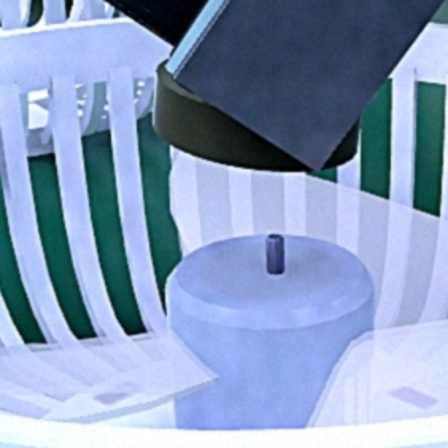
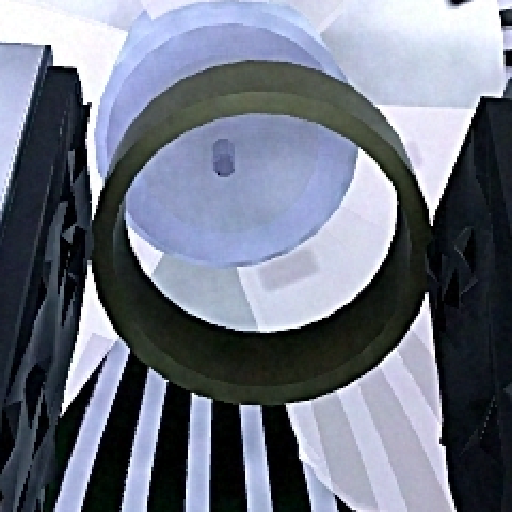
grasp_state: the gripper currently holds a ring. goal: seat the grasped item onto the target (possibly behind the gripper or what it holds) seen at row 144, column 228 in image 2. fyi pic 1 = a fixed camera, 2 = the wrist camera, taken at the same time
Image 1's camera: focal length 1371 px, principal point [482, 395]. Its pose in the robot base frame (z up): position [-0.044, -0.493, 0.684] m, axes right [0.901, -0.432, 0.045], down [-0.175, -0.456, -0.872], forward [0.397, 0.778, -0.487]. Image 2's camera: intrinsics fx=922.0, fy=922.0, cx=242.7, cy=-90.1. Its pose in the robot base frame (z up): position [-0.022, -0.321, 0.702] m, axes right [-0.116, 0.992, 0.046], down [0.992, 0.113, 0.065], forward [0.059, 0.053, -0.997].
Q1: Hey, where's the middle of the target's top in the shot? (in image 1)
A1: [270, 270]
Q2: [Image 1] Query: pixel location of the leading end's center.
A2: [256, 134]
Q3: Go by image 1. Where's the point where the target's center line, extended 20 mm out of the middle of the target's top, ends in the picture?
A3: [265, 138]
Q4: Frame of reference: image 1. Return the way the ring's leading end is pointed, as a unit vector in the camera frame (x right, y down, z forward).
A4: [-0.17, 0.87, 0.47]
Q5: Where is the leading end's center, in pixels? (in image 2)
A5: [260, 209]
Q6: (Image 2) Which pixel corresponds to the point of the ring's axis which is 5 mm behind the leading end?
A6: [261, 238]
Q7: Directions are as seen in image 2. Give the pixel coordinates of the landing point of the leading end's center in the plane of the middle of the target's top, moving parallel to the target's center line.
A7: [249, 140]
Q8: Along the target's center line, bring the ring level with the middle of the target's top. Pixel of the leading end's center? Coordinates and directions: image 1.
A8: [261, 265]
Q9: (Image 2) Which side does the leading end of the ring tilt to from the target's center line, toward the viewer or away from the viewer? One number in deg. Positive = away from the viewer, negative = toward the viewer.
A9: -6
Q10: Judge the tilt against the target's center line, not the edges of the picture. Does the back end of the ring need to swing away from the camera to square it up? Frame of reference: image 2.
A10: No
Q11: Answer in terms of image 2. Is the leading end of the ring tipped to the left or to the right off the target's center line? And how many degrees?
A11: 4° right
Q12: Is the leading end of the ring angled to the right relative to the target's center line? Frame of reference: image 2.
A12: Yes
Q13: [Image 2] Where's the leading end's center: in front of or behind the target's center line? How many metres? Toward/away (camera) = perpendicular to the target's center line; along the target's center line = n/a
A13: 0.000 m
